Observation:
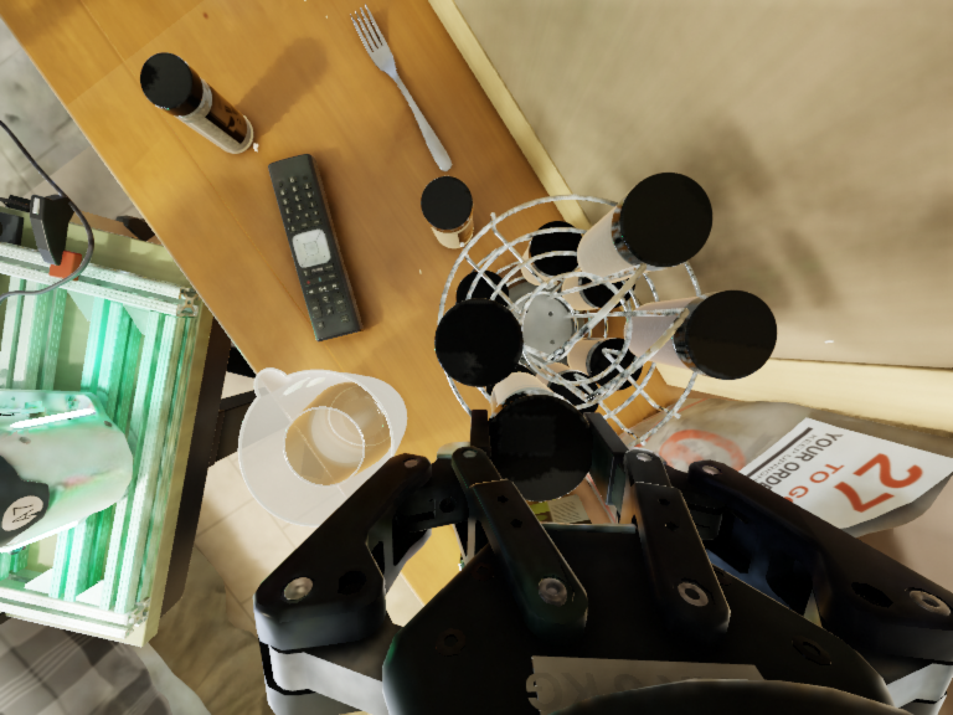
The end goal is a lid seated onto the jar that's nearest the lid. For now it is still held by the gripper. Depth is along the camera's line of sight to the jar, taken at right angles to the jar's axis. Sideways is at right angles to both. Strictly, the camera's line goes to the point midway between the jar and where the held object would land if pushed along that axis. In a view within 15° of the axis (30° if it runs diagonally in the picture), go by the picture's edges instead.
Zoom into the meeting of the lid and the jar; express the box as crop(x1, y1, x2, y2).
crop(420, 320, 600, 500)
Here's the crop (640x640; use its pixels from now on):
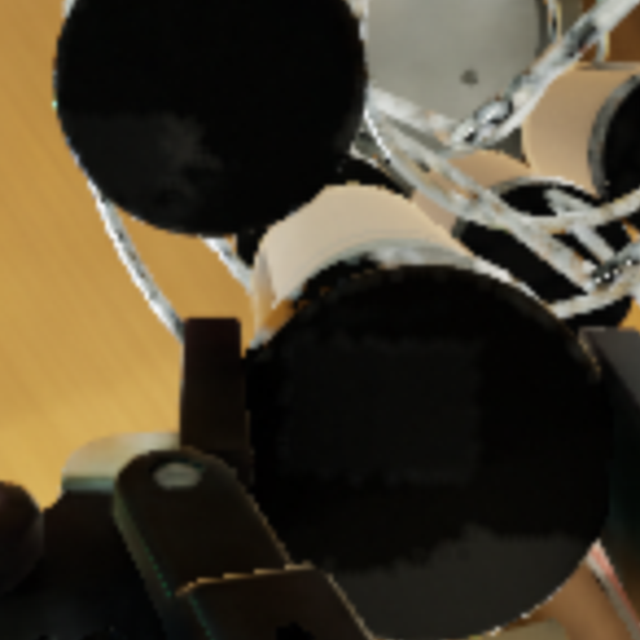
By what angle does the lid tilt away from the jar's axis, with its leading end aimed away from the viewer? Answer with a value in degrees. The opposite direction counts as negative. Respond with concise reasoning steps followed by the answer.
If it were straight, the lid would be seen about 19° from end-on
It's seen about 19° from end-on
Its back end leans 19 - 19 = 0°
Answer: 0
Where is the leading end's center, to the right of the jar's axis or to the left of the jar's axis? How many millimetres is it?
left, 2.1 mm
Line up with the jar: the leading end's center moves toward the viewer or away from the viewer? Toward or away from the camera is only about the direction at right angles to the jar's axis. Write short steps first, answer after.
Leading end at [409, 425], jar at [399, 373]
Gap along the axis ≈ 41.3 mm
Pushed straight on, it lands at [370, 344]
Its miss has a component of 38.5 px toward the viewer
Scale that way ≈ 6.31 px/mm
Offset = 38.5 / 6.31 = 6.1 mm
Answer: away
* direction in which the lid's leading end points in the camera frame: [0.02, -0.08, 1.00]
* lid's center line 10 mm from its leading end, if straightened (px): [421, 452]
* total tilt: 0 degrees
